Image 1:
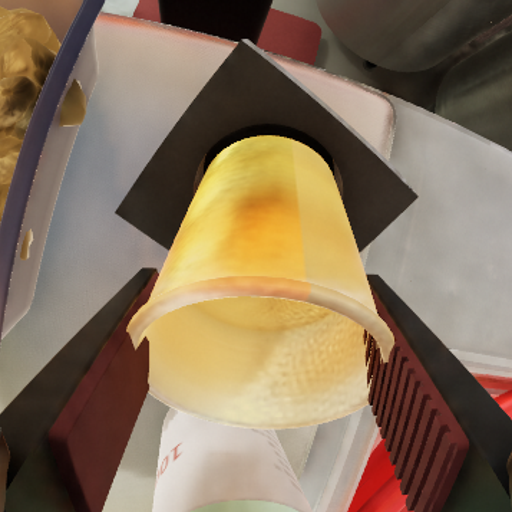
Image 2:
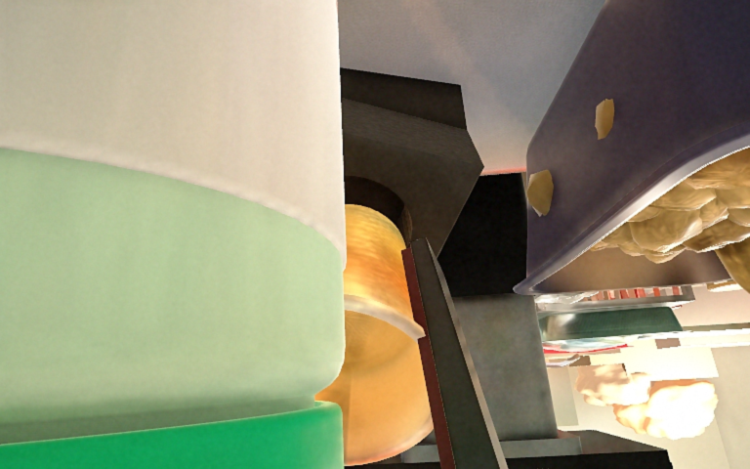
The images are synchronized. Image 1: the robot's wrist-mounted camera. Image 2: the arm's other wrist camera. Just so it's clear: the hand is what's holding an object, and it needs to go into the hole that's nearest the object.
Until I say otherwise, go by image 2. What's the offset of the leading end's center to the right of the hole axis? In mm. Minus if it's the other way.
1.8
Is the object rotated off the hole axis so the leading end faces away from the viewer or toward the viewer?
away
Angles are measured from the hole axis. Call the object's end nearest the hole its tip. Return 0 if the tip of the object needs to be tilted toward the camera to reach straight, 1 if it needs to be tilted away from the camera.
0
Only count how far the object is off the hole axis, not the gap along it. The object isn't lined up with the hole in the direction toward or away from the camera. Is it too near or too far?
Too far
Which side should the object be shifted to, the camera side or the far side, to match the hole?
The camera side, 4.8 mm.
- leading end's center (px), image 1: (269, 192)
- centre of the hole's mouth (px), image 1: (268, 198)
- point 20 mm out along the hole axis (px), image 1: (267, 222)
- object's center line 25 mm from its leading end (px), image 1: (266, 240)
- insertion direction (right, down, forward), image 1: [0.03, -0.50, 0.86]
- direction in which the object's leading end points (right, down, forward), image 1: [0.05, -0.67, 0.74]
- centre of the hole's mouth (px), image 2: (345, 233)
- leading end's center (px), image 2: (349, 253)
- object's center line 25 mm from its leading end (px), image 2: (345, 289)
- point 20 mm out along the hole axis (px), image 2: (345, 267)
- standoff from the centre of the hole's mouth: 7.3 mm
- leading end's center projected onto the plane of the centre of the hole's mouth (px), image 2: (349, 241)
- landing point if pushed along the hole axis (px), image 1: (269, 185)
